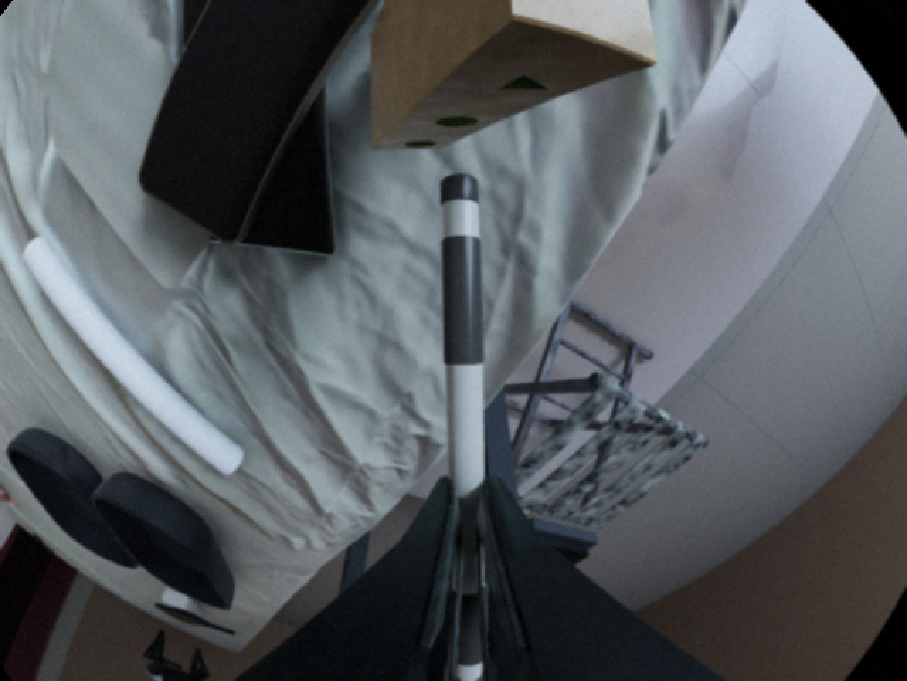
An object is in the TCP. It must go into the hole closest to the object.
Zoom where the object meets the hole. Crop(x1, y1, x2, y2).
crop(280, 40, 570, 330)
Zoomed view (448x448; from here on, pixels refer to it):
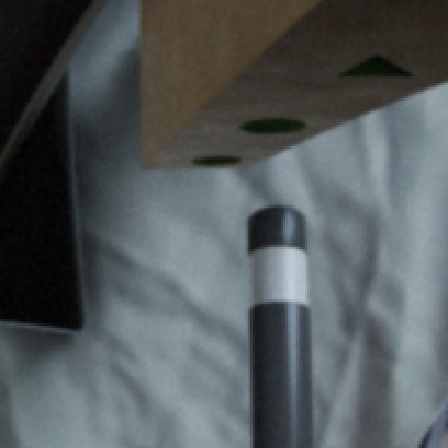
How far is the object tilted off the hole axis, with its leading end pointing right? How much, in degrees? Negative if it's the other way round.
0
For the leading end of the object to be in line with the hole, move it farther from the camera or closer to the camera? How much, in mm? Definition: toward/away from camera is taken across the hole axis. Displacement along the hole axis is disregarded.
0.6 mm closer
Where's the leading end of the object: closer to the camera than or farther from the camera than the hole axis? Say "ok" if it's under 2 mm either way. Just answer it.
ok
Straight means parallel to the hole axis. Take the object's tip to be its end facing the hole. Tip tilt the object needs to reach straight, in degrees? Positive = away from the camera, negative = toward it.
-19°
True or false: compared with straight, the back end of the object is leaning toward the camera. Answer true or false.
true
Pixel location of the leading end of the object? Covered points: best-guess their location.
[276, 215]
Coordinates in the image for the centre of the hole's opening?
[273, 126]
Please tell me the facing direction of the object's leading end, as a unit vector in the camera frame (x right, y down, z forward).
[-0.02, -1.00, -0.01]
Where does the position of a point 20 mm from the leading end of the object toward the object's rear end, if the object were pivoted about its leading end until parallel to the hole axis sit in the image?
[280, 331]
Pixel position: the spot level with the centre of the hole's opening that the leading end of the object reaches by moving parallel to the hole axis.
[273, 127]
